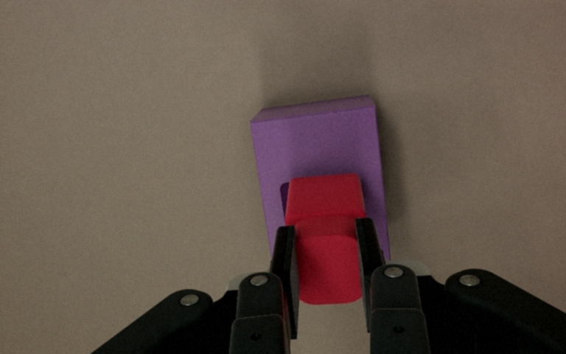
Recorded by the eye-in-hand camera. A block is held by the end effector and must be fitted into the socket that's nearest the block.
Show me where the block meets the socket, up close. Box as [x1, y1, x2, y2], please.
[240, 130, 410, 300]
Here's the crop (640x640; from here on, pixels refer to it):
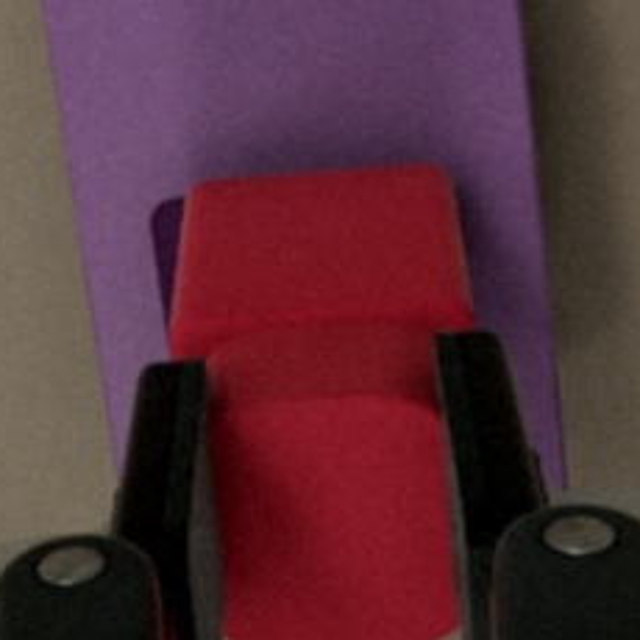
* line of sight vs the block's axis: 24 degrees

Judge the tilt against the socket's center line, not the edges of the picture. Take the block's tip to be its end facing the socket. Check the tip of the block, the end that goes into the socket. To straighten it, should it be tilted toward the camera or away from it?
Away from it

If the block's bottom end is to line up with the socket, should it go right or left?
left

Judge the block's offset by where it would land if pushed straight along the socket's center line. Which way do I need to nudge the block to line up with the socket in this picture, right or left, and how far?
Left, 3.6 mm
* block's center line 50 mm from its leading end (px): [332, 506]
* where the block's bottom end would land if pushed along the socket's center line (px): [326, 282]
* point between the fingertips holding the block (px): [326, 435]
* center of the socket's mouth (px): [294, 311]
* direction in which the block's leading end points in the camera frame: [0.07, -0.35, 0.94]

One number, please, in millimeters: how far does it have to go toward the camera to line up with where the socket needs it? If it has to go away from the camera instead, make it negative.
-3.9 mm

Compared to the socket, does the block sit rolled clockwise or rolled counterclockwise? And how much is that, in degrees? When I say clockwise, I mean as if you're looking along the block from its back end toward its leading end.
clockwise, 2 degrees
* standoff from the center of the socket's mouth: 3.8 mm
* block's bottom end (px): [326, 292]

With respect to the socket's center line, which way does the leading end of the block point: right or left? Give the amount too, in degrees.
left, 1 degree
